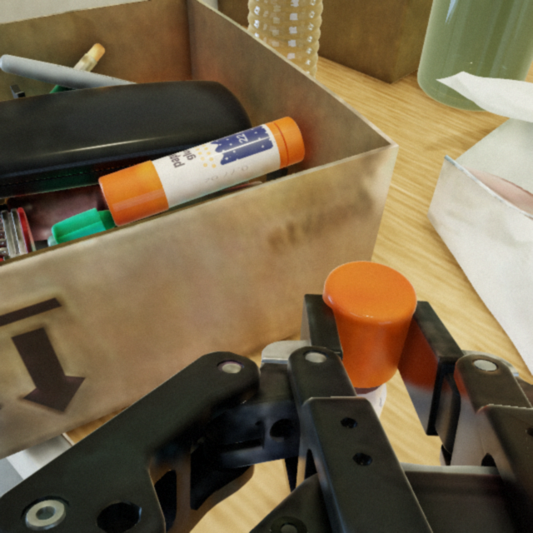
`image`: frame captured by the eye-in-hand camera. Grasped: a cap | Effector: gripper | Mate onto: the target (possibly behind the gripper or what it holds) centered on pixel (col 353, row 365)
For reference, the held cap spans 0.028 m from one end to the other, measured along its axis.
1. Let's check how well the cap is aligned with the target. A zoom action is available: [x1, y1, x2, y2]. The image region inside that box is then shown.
[250, 250, 450, 450]
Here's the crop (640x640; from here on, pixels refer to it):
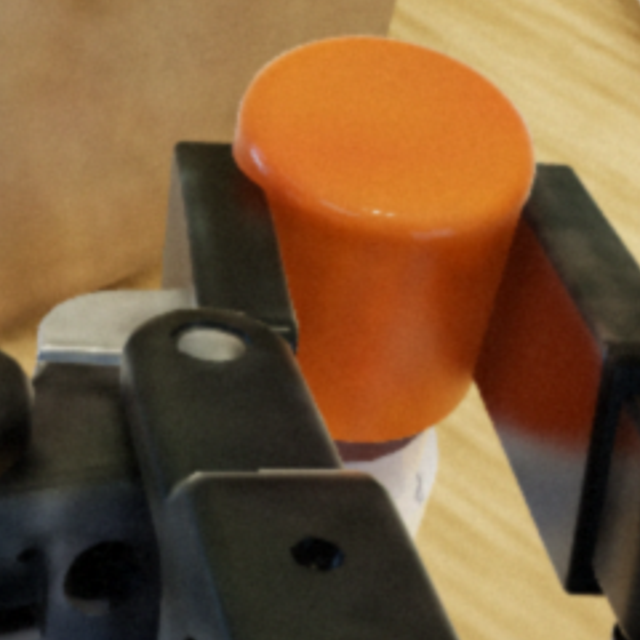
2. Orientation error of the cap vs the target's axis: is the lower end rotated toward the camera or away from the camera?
toward
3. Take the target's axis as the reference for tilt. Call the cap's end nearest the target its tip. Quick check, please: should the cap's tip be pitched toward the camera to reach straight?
No
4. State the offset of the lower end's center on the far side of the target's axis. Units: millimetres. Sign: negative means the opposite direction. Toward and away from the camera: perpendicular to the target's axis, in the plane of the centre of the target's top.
-0.1
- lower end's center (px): (339, 335)
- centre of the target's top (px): (332, 370)
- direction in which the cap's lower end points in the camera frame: [-0.06, 0.77, 0.64]
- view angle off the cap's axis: 43 degrees
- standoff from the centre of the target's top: 5.9 mm
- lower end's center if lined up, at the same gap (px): (340, 334)
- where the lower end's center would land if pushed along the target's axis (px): (330, 370)
